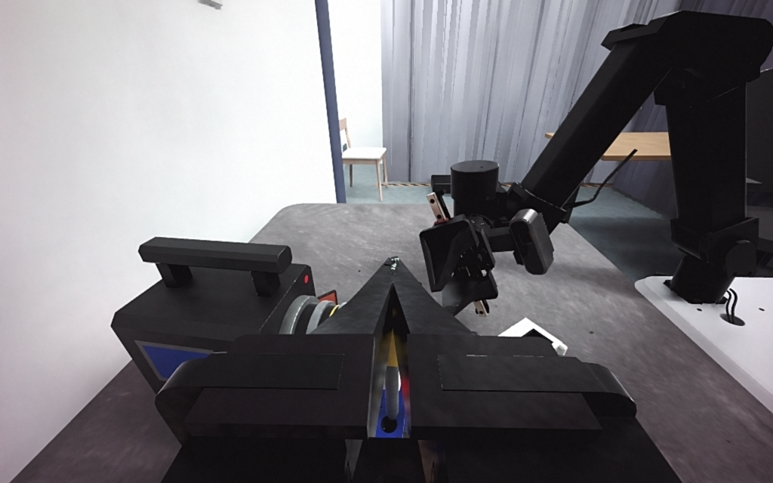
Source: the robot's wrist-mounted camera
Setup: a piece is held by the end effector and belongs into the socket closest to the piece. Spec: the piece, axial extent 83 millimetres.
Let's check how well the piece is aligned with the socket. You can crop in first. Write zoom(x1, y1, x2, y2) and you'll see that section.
zoom(350, 350, 450, 450)
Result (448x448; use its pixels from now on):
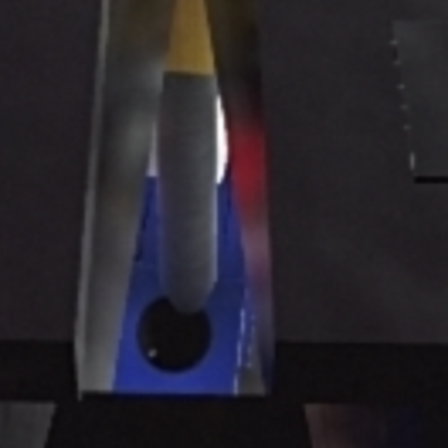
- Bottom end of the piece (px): (187, 298)
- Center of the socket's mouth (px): (174, 333)
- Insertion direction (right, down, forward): [0.02, 0.87, 0.49]
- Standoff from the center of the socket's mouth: 1.0 mm
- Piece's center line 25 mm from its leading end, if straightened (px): (186, 173)
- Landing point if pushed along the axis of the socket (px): (187, 302)
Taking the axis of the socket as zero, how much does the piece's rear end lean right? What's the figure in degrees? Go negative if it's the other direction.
0
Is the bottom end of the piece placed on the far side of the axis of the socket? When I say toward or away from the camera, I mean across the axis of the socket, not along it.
Yes
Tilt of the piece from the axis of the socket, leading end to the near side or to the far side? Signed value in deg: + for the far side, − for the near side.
0
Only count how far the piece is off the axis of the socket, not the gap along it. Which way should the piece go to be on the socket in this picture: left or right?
left
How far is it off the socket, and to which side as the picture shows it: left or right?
1.8 mm to the right
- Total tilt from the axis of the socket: 0°
